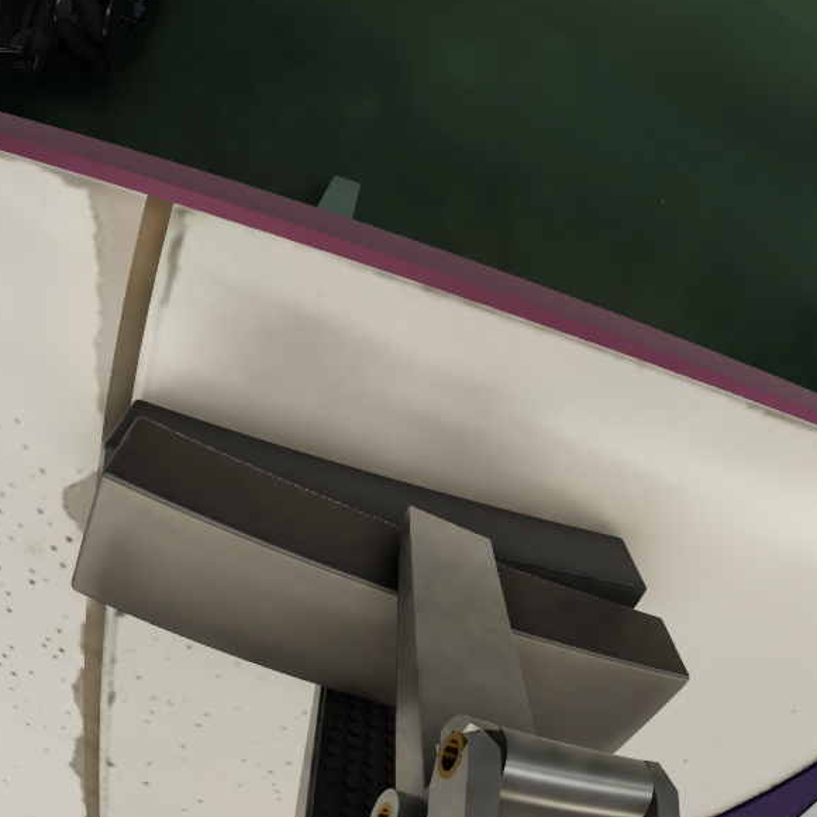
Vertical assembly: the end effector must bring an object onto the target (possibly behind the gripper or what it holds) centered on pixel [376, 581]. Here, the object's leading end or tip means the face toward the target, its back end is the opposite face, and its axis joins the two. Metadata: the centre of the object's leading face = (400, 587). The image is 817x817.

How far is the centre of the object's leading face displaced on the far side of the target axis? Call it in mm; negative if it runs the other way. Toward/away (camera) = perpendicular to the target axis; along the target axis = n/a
-1.9
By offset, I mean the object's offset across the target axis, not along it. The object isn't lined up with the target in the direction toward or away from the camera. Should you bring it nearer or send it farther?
Farther
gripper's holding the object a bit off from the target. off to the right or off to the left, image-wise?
to the right
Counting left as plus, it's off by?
-6.2 mm
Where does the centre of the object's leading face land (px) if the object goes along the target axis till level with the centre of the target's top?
(399, 575)
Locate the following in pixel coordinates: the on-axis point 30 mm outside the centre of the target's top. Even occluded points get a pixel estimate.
(377, 665)
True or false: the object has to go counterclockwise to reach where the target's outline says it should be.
True.
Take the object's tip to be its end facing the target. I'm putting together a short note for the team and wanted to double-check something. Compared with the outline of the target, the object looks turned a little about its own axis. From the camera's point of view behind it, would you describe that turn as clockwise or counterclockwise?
Clockwise
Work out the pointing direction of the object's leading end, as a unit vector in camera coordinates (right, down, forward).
[-0.10, -0.38, 0.92]
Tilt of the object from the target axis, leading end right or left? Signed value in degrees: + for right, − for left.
-0.1
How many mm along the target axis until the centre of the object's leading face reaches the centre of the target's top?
4.8 mm
